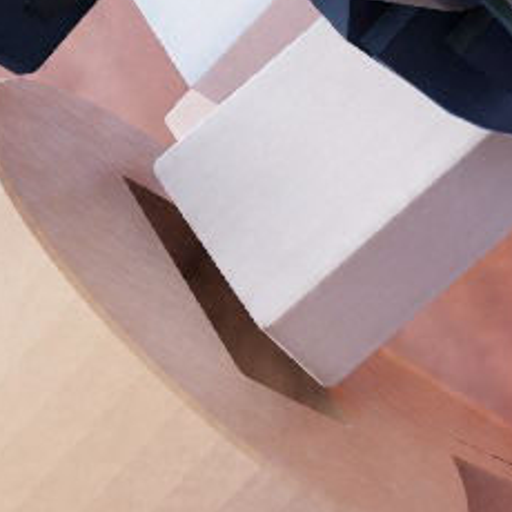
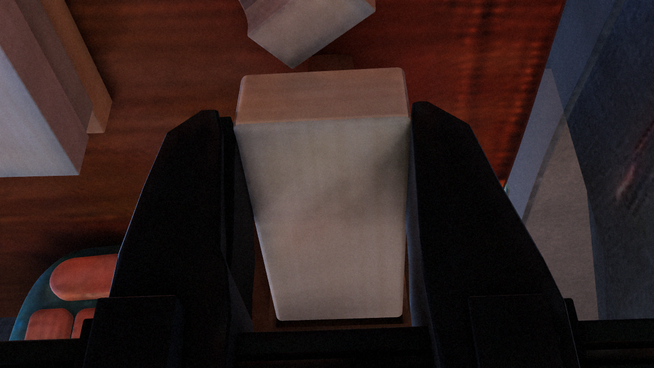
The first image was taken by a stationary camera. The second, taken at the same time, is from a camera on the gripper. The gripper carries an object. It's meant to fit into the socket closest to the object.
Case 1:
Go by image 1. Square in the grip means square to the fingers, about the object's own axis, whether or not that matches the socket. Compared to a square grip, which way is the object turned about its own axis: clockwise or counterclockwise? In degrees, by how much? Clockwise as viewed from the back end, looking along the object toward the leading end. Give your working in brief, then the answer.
Across its leading end, its midline runs from (181, 197) to (295, 364)
Square in the fingers, that would run from (180, 196) to (296, 364)
So it's rolled about 0°
Answer: 0°

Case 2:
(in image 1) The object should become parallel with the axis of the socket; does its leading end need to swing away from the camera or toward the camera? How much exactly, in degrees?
Away, 9°

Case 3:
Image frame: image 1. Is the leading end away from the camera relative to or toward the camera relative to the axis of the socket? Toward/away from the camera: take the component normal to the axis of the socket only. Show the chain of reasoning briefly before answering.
Image 1: leading end at (235, 276), socket at (233, 297)
Image 2: leading end at (339, 294), socket at (337, 289)
Let g be the gap along the axis, d the offset away from image 1's camera, and s the offset to the right in image 1
s ≈ -1.4 mm
In image 1 it looks 1.8 mm out along the axis: 0.97 g + 0.26 d = 1.8
In image 2 it looks 0.2 mm across the axis (right is positive): -0.68 d + 0.73 s = 0.2
Solving: g = 2.3 mm, d = -1.8 mm
Answer: Toward

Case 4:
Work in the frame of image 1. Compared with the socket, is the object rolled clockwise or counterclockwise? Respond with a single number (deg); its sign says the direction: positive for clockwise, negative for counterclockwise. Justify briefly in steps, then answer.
Across its leading end, its midline runs from (181, 197) to (295, 364)
Matched to the socket, that would run from (180, 196) to (296, 365)
So it's rolled about 1° clockwise
Answer: 1

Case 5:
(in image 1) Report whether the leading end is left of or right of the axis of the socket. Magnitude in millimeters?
Left, 1.4 mm

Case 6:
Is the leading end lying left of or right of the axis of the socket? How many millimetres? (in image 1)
Left, 1.4 mm
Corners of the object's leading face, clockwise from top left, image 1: (146, 164), (214, 229), (329, 395), (259, 331)
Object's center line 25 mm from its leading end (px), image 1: (409, 124)
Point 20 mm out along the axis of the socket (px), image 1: (356, 165)
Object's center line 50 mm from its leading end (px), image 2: (325, 142)
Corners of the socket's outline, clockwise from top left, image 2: (271, 257), (402, 253), (409, 323), (268, 327)
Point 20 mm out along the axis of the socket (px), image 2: (336, 252)
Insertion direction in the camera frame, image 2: [0.04, 0.56, 0.83]
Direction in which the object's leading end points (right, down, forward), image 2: [0.06, 0.70, 0.71]
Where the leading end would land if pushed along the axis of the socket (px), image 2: (339, 298)
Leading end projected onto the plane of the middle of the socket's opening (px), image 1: (220, 291)
